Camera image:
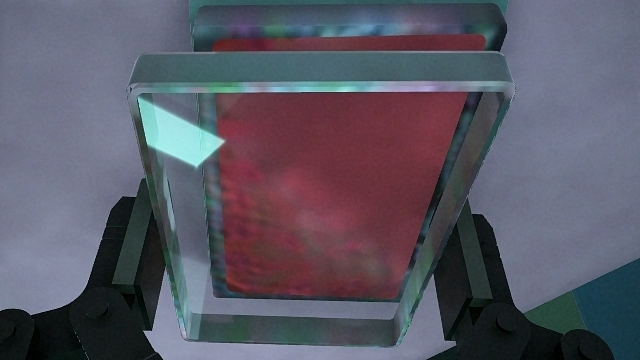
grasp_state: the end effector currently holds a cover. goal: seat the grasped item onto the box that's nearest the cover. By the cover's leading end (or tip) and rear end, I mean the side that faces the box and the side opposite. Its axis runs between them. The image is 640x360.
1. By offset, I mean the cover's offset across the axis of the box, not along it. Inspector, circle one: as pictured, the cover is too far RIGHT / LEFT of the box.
Left
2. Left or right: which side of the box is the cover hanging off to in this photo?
left
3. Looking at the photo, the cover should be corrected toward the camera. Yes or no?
No
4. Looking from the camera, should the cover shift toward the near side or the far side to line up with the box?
Far side
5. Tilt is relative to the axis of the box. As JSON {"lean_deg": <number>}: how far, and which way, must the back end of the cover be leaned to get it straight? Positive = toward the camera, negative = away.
{"lean_deg": 4}
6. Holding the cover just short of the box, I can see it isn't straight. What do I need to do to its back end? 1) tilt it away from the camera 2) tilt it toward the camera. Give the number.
2
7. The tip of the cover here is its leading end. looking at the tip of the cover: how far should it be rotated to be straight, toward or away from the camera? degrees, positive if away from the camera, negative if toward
+4°
